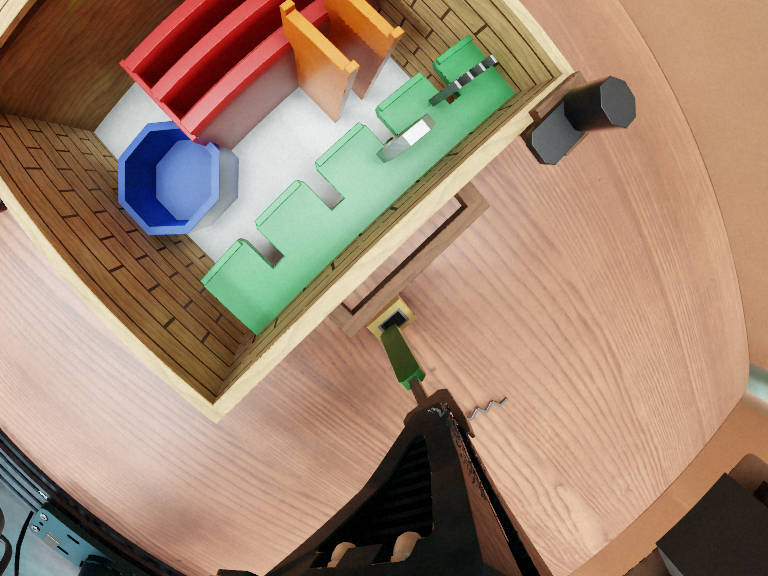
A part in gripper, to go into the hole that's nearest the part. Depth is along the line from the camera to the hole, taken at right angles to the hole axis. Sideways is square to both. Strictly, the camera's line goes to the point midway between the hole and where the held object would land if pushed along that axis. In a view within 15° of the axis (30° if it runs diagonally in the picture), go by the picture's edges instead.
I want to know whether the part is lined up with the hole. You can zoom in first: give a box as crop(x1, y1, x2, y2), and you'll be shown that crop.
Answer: crop(330, 290, 430, 390)
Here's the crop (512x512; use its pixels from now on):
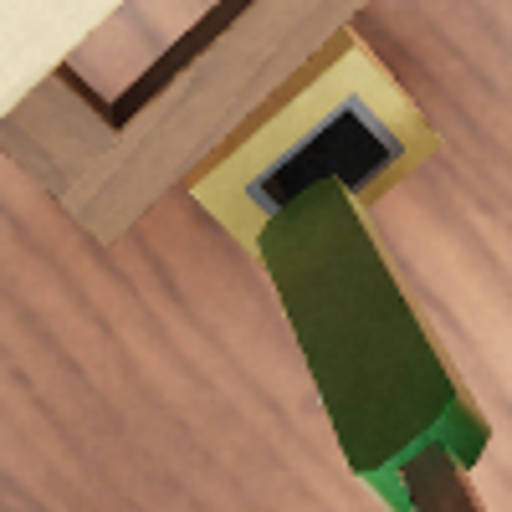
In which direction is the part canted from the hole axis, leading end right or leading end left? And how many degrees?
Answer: 1° right
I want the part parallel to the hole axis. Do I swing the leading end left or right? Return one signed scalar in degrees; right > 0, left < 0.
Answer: -1
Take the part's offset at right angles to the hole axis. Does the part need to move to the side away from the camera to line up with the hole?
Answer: No
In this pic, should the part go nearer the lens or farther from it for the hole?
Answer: Nearer
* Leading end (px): (306, 217)
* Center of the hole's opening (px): (325, 169)
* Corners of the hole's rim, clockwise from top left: (258, 185), (348, 107), (391, 153), (302, 230)
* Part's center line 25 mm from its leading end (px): (348, 302)
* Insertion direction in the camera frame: [-0.17, -0.25, 0.95]
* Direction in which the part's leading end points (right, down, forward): [-0.16, -0.24, 0.96]
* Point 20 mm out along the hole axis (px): (361, 230)
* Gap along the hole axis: 5.8 mm
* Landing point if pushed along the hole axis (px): (297, 200)
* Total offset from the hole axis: 5.0 mm
